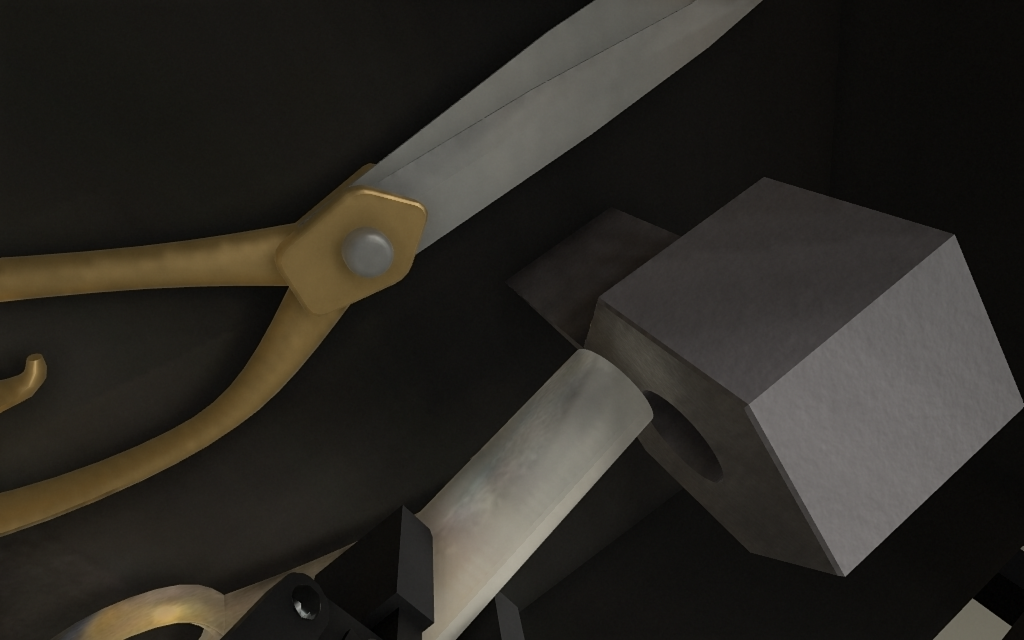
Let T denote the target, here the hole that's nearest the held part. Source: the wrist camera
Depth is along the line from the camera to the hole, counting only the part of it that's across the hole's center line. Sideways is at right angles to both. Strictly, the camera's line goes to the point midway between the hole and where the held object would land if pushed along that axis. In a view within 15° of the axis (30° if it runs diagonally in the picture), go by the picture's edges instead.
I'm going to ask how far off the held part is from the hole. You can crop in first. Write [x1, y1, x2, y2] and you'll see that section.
[310, 130, 810, 630]
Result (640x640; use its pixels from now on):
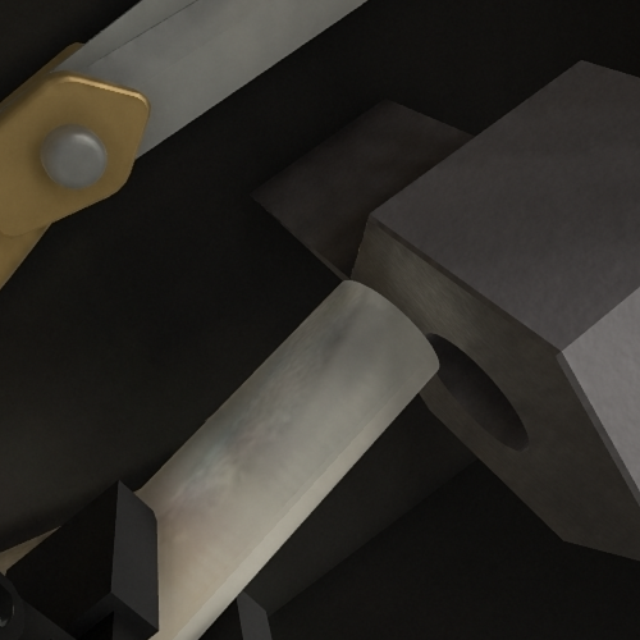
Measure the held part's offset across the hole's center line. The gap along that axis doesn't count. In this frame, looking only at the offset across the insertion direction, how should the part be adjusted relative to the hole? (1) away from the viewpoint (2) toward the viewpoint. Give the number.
1
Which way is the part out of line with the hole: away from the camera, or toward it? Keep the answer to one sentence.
It is out of line toward the camera.
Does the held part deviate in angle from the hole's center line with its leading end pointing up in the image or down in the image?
Up
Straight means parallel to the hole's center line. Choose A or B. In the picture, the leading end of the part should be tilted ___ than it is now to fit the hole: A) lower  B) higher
A
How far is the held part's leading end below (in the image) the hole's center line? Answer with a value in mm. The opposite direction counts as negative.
-14.5
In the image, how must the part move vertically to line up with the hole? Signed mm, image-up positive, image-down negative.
-14.5 mm
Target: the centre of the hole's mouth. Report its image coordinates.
[472, 391]
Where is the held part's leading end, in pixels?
[389, 324]
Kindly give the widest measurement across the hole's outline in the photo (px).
154 px
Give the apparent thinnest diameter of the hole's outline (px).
41 px
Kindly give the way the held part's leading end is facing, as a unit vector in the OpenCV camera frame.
[0.70, -0.68, 0.21]
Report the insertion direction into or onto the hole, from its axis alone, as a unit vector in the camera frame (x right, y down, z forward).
[0.80, -0.57, 0.16]
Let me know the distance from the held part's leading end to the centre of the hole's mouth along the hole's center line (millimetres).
5.0 mm
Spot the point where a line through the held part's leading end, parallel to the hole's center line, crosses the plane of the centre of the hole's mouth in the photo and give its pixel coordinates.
[415, 304]
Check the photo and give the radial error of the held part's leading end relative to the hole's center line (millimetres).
16.0 mm
